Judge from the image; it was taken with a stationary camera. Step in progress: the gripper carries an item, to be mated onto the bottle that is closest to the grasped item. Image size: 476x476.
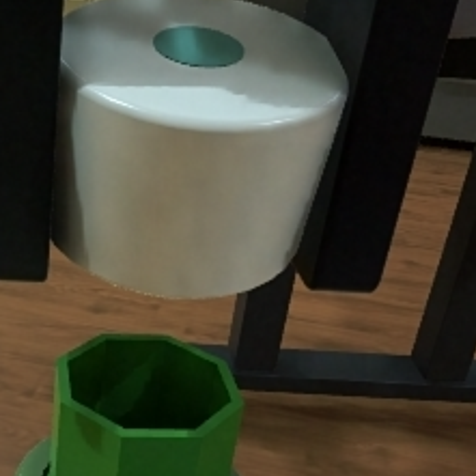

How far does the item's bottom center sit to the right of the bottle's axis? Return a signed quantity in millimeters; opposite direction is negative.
-0.1

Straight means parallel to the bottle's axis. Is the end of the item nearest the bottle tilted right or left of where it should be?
left

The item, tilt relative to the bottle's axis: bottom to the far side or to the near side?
Far side

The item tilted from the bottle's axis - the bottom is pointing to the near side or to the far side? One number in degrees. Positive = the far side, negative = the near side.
13.2

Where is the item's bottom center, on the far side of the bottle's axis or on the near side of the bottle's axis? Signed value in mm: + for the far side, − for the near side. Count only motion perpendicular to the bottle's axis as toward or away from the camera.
0.3
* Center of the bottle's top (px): [147, 380]
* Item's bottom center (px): [167, 216]
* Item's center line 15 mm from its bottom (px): [189, 98]
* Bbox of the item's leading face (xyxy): [38, 147, 298, 303]
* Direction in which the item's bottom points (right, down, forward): [-0.06, 0.75, 0.66]
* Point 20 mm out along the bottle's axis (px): [165, 238]
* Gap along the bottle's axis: 22.7 mm
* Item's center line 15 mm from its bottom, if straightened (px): [184, 85]
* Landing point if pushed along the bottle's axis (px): [146, 379]
